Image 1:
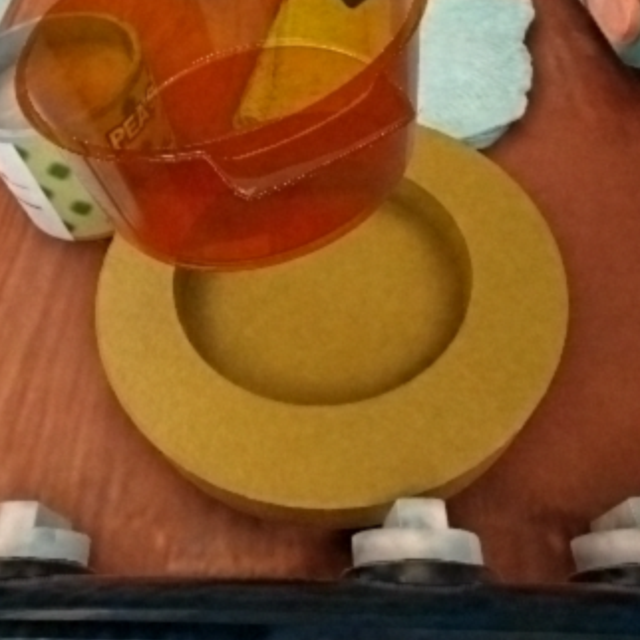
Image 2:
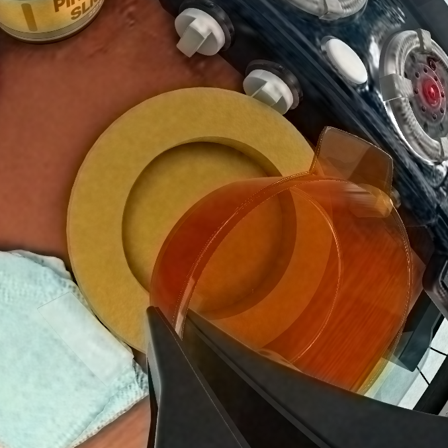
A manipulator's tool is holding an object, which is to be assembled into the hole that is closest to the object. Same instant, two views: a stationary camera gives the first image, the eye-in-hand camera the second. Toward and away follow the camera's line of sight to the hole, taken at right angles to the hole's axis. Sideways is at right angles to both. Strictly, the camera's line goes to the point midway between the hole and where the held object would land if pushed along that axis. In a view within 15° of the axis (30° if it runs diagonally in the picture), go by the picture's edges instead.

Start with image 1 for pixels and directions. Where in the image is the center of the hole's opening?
[316, 264]
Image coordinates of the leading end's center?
[250, 141]
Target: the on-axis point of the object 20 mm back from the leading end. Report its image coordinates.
[230, 77]
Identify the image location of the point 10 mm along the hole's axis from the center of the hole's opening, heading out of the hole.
[314, 244]
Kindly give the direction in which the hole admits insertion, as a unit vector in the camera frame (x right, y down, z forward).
[0.14, 0.57, 0.81]
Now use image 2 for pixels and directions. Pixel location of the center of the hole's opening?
[216, 230]
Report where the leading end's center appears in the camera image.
[258, 289]
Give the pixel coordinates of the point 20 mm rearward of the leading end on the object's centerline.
[288, 306]
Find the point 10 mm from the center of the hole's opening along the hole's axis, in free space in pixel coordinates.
[224, 231]
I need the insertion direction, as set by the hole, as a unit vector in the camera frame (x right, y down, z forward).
[-0.30, -0.01, 0.95]
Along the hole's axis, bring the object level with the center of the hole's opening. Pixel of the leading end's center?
[222, 270]
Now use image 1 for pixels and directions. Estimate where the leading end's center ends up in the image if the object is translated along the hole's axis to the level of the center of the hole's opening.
[268, 232]
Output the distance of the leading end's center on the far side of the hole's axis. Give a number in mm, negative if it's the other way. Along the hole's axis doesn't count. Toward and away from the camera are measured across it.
14.7
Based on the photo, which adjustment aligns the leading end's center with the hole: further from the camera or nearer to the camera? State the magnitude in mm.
14.7 mm nearer
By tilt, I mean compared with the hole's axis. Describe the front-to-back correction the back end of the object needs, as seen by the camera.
Leaning toward the camera
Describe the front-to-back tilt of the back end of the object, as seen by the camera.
Leaning away from the camera
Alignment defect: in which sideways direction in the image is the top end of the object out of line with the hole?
Left
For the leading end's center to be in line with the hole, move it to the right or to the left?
Right
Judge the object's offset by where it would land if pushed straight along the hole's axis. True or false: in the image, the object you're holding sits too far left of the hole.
True
